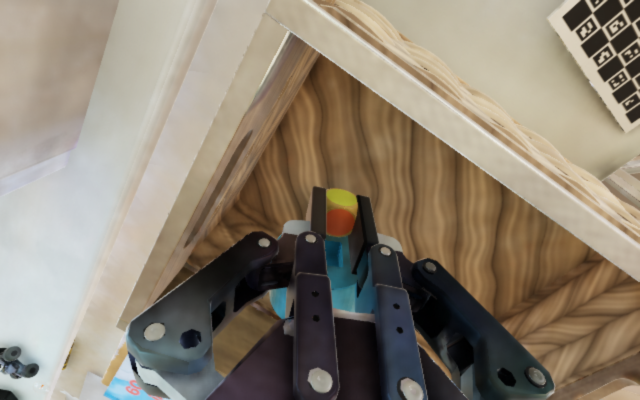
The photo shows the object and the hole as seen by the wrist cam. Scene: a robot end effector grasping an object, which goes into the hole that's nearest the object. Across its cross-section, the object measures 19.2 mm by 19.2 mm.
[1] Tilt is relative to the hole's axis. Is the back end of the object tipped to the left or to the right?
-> right

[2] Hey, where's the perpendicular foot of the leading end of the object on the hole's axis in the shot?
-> (329, 225)

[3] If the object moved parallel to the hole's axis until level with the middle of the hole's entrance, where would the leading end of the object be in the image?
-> (327, 253)

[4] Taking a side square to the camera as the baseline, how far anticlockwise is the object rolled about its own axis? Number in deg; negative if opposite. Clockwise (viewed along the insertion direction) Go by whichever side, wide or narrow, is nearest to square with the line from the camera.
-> 11

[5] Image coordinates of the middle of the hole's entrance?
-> (323, 251)

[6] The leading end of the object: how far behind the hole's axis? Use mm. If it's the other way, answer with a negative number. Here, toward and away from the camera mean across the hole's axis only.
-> -0.4

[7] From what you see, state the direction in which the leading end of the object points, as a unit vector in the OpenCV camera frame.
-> [-0.21, 0.84, 0.50]

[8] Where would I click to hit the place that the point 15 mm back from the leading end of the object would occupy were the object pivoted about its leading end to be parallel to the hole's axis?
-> (338, 203)

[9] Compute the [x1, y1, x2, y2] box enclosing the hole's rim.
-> [303, 237, 343, 267]

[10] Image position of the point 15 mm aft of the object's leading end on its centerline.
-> (339, 203)

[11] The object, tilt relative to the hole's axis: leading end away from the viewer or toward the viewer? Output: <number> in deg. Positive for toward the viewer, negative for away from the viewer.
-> 1

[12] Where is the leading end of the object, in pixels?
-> (333, 226)
